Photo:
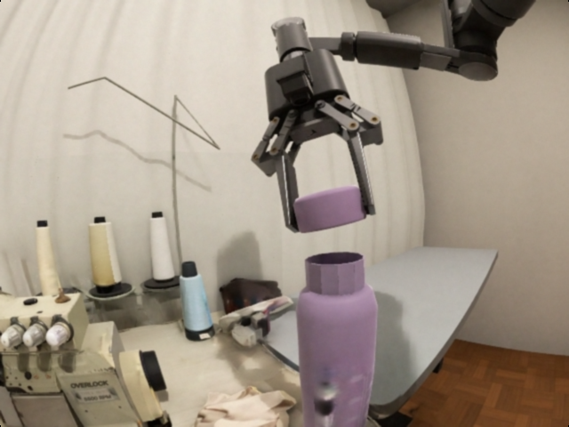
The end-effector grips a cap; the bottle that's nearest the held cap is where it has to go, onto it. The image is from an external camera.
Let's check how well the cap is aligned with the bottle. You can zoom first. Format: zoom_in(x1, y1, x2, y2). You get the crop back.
zoom_in(260, 160, 400, 300)
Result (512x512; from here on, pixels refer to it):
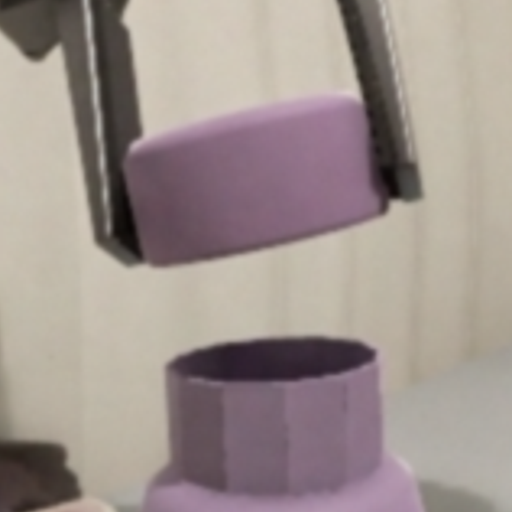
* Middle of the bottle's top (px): (275, 358)
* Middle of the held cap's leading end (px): (268, 238)
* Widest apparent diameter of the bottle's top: 218 px
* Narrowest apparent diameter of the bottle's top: 47 px
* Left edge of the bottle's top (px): (165, 364)
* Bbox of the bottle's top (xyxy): [165, 336, 383, 385]
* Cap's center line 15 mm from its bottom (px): (253, 171)
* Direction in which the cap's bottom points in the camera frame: [0.23, 0.97, -0.03]
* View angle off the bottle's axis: 78°
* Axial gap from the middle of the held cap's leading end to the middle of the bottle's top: 27.0 mm
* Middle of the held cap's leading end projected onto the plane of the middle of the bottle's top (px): (275, 358)
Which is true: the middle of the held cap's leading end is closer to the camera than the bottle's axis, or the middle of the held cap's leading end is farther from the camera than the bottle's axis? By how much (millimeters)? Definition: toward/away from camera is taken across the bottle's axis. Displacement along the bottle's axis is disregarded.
Can't tell exactly from this view: probably between 6.0 mm closer and 9.0 mm farther. I'd look again from closer, or from another side.
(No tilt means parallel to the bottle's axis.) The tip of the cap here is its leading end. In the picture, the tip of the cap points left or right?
right
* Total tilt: 9°
